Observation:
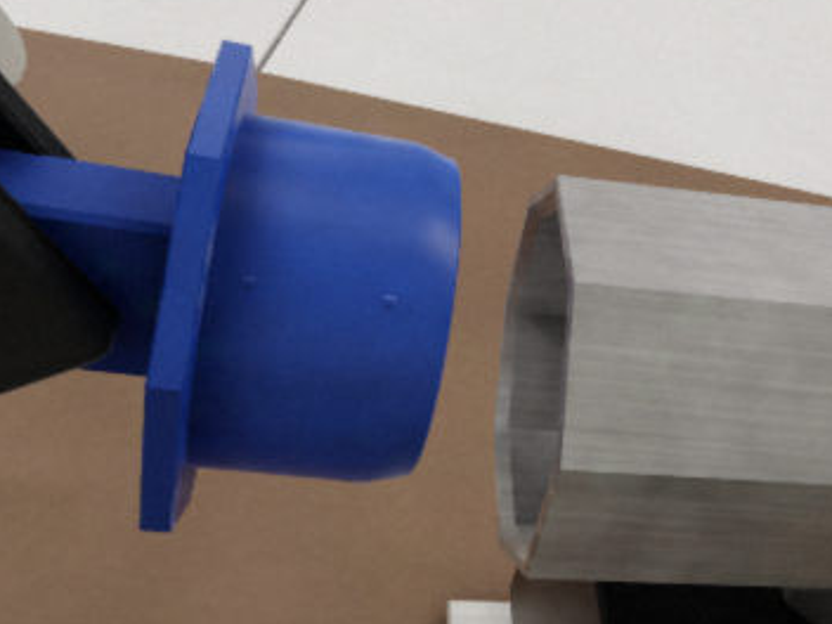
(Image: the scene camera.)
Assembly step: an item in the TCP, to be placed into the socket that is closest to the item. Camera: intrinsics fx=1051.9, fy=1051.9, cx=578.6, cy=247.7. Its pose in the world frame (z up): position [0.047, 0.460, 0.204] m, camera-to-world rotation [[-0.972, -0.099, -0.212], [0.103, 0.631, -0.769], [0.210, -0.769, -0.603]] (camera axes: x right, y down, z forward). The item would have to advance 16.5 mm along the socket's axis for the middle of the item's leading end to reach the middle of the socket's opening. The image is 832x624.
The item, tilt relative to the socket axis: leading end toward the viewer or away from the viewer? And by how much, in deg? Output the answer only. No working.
Away, 3°
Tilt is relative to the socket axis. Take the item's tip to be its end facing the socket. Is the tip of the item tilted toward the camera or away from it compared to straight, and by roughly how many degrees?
Away from the camera, 3°
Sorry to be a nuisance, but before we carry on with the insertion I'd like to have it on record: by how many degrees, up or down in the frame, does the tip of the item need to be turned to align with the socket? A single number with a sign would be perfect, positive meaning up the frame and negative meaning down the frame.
+3°
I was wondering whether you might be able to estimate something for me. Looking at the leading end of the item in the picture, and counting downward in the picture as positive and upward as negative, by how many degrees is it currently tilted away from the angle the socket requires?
+3°
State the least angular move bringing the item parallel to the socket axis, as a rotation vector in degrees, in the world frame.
[0, 4, 0]
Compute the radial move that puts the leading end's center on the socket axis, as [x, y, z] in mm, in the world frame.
[0.0, -1.5, -11.2]
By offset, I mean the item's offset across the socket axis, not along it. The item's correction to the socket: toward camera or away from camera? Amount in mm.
Away from camera, 8.8 mm.
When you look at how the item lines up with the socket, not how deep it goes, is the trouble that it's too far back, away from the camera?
No
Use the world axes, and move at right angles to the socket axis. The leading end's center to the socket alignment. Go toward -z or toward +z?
-z
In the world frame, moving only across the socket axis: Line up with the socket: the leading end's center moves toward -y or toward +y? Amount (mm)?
-y, 1.5 mm
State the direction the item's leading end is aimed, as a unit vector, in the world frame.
[-1.00, 0.00, -0.07]
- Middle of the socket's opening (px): [526, 370]
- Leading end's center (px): [428, 315]
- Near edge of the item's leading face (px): [453, 313]
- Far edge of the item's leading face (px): [410, 316]
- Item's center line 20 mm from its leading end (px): [287, 296]
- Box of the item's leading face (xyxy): [400, 158, 462, 477]
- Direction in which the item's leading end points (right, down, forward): [0.96, 0.15, 0.25]
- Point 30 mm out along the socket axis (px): [329, 355]
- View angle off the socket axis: 80°
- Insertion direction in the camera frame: [0.97, 0.10, 0.21]
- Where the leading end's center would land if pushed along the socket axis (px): [540, 325]
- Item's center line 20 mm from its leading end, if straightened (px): [286, 303]
